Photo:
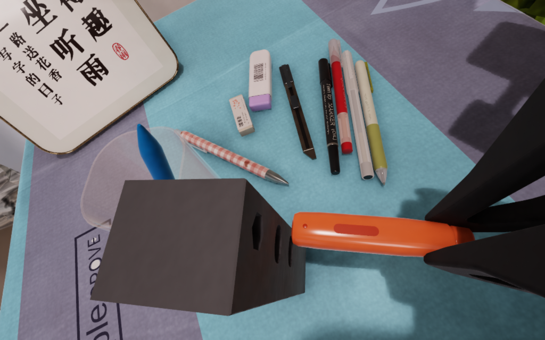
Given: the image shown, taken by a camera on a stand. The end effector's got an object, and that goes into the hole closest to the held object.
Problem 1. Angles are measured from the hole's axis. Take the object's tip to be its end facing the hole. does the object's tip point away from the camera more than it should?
no

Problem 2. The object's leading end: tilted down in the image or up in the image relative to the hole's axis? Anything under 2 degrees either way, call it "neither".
Up

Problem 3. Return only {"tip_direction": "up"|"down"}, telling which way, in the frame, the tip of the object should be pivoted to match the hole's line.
{"tip_direction": "down"}

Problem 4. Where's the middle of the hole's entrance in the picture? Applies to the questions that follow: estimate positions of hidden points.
(278, 243)

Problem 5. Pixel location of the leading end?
(292, 228)

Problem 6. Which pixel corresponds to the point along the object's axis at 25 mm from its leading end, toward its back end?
(349, 232)

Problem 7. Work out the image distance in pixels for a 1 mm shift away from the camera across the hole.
0.5

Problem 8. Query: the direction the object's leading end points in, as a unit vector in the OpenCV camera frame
[-0.98, -0.03, 0.20]

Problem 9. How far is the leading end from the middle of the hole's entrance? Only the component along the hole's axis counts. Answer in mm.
6.0 mm

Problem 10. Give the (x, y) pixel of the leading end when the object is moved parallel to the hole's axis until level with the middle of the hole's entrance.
(279, 227)
